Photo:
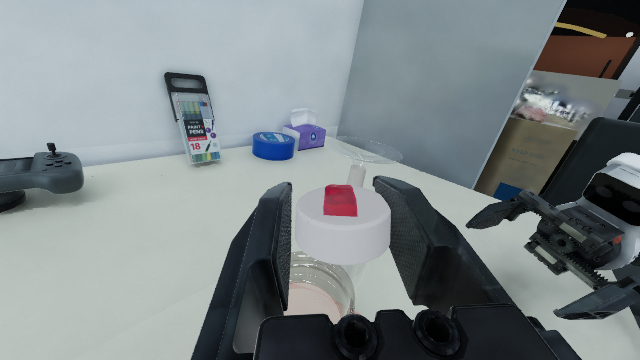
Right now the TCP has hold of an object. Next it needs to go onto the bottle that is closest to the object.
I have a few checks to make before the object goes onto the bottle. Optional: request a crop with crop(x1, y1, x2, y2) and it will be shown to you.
crop(190, 140, 400, 350)
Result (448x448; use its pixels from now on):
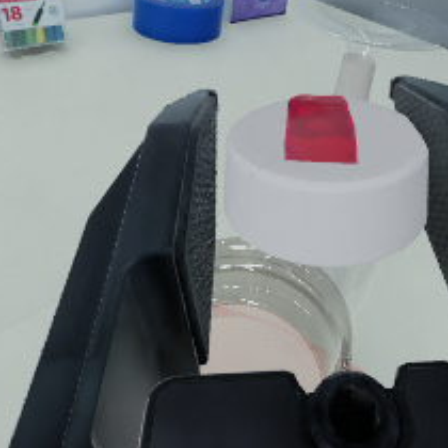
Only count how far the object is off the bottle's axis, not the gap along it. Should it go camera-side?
Yes.
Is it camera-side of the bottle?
No.
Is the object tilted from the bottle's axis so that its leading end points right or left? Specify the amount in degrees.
Right, 11°
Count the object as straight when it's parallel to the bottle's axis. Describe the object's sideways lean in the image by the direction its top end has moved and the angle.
Left, 11°
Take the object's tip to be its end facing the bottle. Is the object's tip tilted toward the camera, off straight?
Yes.
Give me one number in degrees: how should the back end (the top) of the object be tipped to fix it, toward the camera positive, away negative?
+3°
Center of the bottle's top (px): (250, 309)
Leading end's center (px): (324, 197)
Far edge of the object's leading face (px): (332, 149)
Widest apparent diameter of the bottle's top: 212 px
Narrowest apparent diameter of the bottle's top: 178 px
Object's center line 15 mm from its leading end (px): (325, 130)
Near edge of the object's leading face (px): (313, 267)
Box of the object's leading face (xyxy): [224, 149, 428, 268]
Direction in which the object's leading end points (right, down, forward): [0.02, 0.93, 0.35]
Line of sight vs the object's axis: 56°
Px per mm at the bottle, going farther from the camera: 4.9
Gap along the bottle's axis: 9.8 mm
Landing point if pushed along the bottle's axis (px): (315, 234)
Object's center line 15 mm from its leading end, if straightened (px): (340, 133)
